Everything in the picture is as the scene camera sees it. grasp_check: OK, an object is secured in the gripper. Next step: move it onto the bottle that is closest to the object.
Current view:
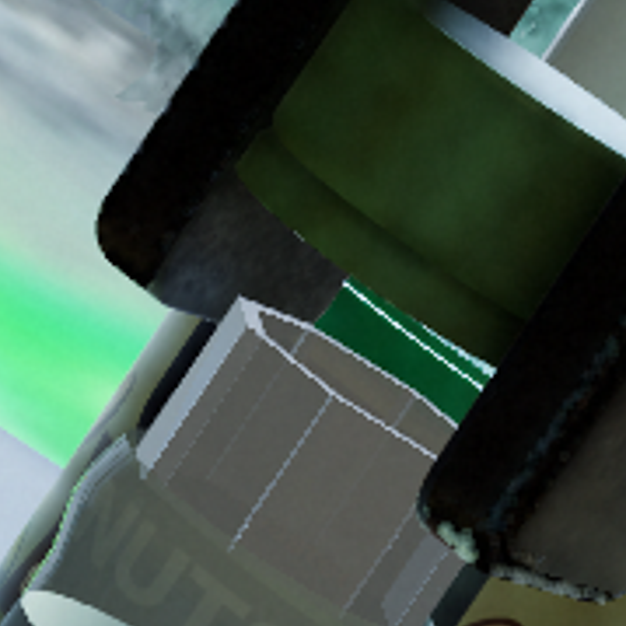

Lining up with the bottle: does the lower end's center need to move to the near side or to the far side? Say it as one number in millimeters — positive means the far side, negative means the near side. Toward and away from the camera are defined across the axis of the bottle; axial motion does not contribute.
+0.8
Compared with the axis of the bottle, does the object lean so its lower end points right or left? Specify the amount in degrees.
1 degree left
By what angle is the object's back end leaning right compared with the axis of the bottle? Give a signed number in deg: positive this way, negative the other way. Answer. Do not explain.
+1
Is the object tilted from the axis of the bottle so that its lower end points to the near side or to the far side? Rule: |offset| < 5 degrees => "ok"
ok
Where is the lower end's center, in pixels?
(409, 285)
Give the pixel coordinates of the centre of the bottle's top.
(375, 393)
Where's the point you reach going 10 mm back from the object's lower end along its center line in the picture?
(495, 160)
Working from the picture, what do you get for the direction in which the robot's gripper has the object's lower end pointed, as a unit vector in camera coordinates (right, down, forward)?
[-0.57, 0.82, 0.07]
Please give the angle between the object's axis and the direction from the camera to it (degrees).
83
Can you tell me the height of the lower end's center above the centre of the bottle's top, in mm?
7.3
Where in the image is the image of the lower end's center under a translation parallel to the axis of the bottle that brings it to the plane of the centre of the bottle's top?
(347, 377)
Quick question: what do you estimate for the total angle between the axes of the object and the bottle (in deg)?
1
